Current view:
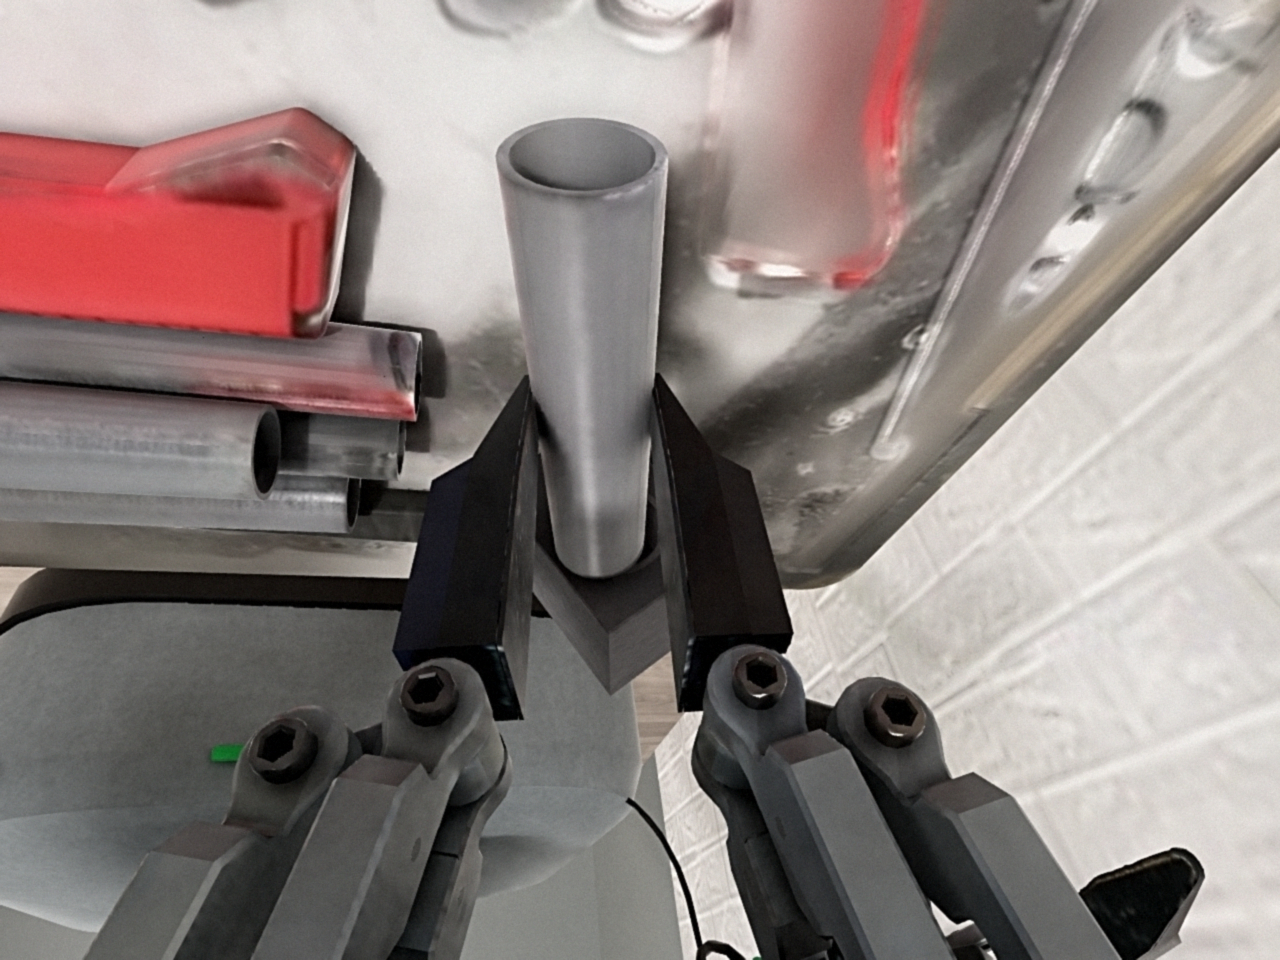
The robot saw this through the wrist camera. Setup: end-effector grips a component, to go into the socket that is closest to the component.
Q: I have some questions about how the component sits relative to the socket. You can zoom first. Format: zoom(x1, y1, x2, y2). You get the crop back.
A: zoom(310, 170, 830, 690)
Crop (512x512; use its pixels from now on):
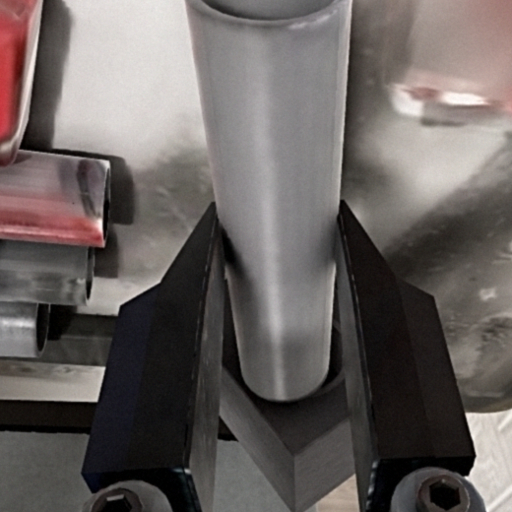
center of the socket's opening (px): (298, 351)
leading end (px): (285, 363)
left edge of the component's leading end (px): (240, 365)
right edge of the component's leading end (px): (329, 362)
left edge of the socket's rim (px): (249, 352)
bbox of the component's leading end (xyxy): [240, 328, 328, 402]
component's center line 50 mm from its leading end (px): (278, 216)
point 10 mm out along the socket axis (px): (298, 328)
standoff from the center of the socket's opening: 7.8 mm
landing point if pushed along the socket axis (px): (285, 380)
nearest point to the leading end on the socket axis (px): (298, 333)

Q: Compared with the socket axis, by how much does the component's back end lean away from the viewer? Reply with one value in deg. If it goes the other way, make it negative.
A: -1

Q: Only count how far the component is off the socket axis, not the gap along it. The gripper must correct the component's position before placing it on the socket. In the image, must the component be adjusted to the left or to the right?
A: To the right

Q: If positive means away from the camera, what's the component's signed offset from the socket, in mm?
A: -9.1 mm
